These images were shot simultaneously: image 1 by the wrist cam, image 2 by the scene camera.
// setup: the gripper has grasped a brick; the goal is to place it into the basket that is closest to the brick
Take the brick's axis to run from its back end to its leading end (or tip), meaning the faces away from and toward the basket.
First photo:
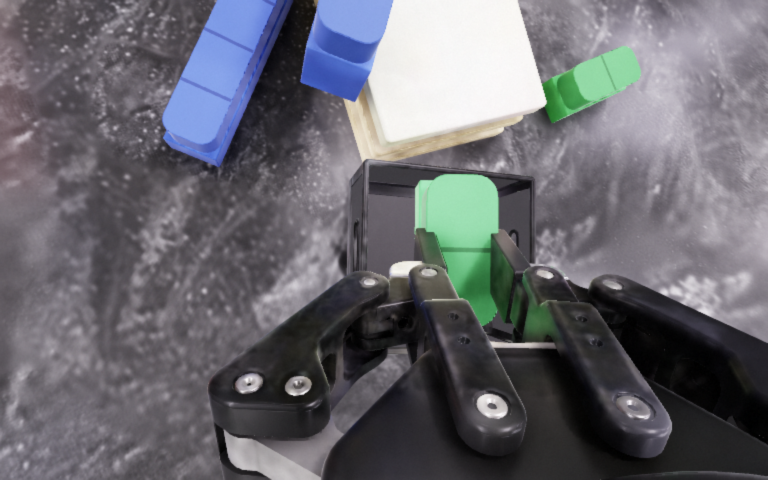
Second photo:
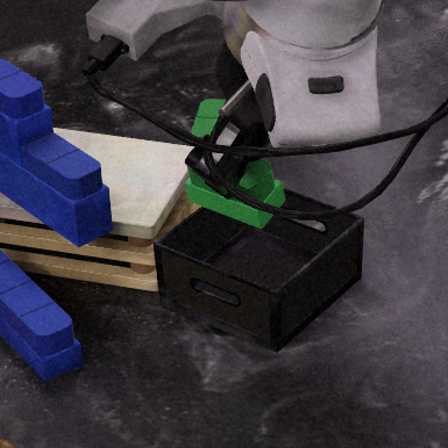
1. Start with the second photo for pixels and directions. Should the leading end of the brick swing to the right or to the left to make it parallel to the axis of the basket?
left
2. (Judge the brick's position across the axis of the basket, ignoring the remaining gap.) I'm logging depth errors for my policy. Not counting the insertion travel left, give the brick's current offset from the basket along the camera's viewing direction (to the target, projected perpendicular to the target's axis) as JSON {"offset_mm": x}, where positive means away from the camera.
{"offset_mm": -15.3}
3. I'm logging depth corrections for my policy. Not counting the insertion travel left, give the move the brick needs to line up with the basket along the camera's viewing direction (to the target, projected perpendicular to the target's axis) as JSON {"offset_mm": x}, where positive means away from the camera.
{"offset_mm": 15.3}
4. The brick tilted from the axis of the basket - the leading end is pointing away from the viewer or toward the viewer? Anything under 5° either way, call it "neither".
away
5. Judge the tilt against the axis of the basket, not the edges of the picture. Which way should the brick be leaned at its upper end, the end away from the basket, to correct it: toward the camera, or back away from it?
Back away from it
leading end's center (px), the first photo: (446, 251)
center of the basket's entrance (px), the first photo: (454, 259)
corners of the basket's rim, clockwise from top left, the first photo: (369, 164), (533, 179), (532, 347), (363, 352)
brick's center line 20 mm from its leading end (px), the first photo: (454, 250)
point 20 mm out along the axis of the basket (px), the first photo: (470, 259)
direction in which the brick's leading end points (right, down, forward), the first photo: [-0.02, 0.05, 1.00]
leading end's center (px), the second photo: (237, 200)
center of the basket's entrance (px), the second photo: (260, 230)
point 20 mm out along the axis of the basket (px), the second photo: (259, 207)
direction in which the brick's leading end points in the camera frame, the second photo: [0.14, 0.69, 0.71]
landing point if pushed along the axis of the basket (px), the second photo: (239, 243)
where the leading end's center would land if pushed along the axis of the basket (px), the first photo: (419, 253)
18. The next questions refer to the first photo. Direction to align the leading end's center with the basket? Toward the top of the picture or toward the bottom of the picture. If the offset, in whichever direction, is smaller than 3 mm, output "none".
down
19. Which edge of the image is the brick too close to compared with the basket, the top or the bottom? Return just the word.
top
